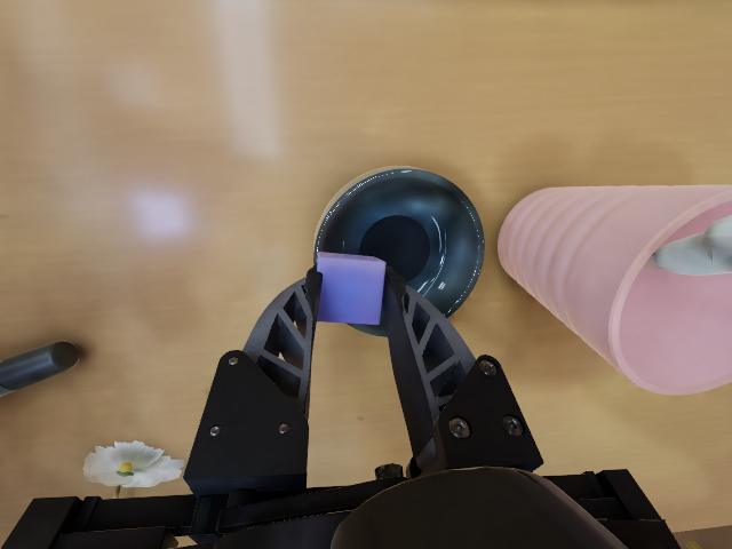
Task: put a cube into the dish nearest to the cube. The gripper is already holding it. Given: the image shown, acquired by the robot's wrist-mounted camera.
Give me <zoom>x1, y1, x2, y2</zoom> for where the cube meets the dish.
<zoom>90, 70, 540, 520</zoom>
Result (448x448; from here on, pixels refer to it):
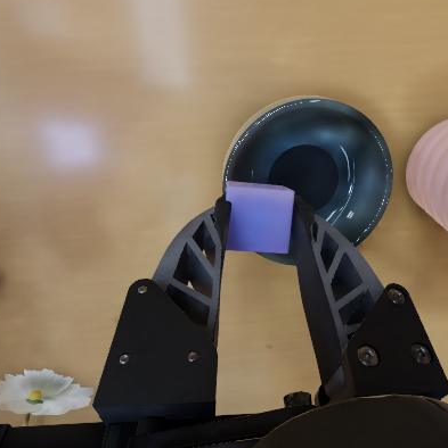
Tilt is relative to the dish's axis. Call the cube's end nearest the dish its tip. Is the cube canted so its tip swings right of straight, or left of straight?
Left
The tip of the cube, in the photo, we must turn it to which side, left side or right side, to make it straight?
right
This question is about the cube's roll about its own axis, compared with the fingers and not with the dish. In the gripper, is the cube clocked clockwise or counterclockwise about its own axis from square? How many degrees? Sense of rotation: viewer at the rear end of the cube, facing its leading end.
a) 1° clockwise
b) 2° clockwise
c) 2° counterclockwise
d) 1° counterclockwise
b
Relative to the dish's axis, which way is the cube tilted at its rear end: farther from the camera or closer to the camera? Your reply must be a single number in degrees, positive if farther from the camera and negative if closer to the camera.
-9
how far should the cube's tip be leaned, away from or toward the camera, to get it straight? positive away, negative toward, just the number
-9°
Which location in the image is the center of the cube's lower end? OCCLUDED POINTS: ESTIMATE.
(253, 210)
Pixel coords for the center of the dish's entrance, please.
(310, 190)
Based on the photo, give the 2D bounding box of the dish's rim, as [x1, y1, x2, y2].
[231, 108, 386, 259]
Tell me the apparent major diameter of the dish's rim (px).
159 px
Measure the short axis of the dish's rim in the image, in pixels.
146 px
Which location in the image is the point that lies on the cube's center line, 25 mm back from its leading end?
(258, 219)
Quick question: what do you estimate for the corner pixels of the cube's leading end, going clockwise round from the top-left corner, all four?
(226, 180), (284, 185), (278, 239), (222, 235)
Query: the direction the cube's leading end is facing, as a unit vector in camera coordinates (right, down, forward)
[-0.15, -0.13, 0.98]
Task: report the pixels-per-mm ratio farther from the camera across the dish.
1.7
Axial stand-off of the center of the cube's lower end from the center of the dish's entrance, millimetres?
7 mm
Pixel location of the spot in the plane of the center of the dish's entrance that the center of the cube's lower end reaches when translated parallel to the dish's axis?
(252, 206)
